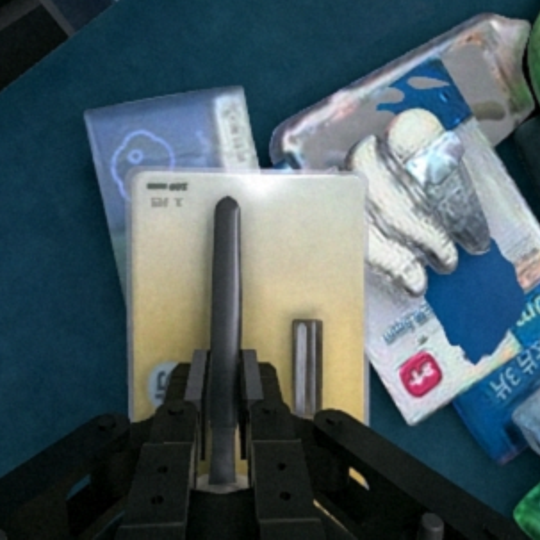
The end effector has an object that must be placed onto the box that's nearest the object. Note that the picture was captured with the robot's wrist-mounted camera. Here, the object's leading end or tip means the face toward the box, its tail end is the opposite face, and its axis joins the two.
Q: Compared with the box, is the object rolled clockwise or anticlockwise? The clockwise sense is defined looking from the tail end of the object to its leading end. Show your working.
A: Across its leading end, its midline runs from (125, 406) to (368, 399)
Matched to the box, that would run from (127, 430) to (366, 376)
So it's rolled about 11° clockwise
So: Clockwise
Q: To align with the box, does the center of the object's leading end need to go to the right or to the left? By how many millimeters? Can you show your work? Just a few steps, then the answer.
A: Leading end at (249, 403), box at (220, 376)
Gap along the axis ≈ 41.6 mm
Pushed straight on, it lands at (245, 372)
Its miss has a component of 24.9 px to the right
Scale that way ≈ 2.03 px/mm
Offset = 24.9 / 2.03 = 12.3 mm
So: 12.3 mm left
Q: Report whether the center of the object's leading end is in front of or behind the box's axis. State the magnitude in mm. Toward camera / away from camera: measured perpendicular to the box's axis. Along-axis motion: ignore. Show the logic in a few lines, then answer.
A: Leading end at (249, 403), box at (220, 376)
Gap along the axis ≈ 41.6 mm
Pushed straight on, it lands at (245, 372)
Its miss has a component of 2.4 px toward the viewer
Scale that way ≈ 1.98 px/mm
Offset = 2.4 / 1.98 = 1.2 mm
So: 1.2 mm in front
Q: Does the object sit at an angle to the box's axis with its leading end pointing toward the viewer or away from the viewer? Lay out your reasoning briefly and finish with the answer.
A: Leading end at (249, 403)
10 mm back along its center line: (250, 411)
If it were straight, that would be at (250, 412)
The difference has a component of 1.5 px toward the viewer
At about 2.53 px/mm, that's 1.5 / 2.53 = 0.6 mm
Its tail end leans asin(0.6 / 10) = 3° that way, so its leading end points away from the viewer
So: Away
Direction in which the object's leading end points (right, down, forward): [-0.09, 0.01, 1.00]
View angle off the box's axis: 18 degrees
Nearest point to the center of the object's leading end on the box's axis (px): (219, 408)
